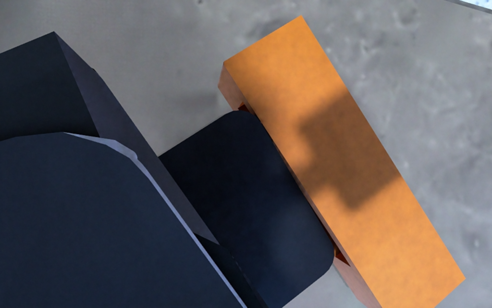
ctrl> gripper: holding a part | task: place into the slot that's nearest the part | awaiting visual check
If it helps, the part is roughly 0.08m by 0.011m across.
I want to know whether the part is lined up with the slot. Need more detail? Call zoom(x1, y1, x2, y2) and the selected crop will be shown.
zoom(150, 0, 440, 290)
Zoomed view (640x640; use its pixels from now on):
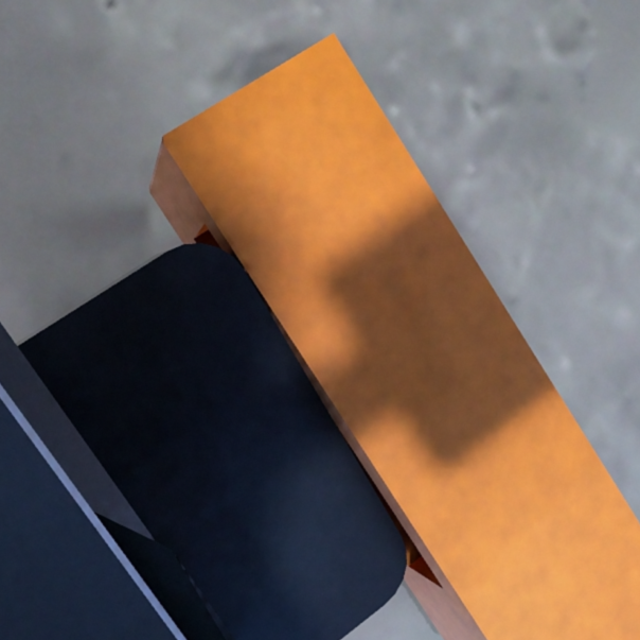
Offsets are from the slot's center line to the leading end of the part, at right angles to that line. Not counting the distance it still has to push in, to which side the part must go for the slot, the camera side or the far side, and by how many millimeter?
To the far side, 3.7 mm.
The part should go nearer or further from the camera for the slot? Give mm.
Further, 3.7 mm.
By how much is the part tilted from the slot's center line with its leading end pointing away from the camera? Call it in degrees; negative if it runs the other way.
-1
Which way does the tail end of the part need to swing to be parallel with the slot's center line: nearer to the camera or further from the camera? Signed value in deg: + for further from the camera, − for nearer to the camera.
-1
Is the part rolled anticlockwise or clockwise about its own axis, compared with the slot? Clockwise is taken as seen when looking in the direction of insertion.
Clockwise
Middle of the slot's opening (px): [314, 408]
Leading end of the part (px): [315, 404]
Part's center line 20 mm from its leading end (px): [230, 464]
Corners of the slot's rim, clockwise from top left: [204, 223], [444, 589], [408, 566], [193, 238]
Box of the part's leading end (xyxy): [214, 245, 412, 554]
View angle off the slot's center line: 76°
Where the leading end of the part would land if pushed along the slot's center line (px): [316, 403]
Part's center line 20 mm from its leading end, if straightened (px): [231, 465]
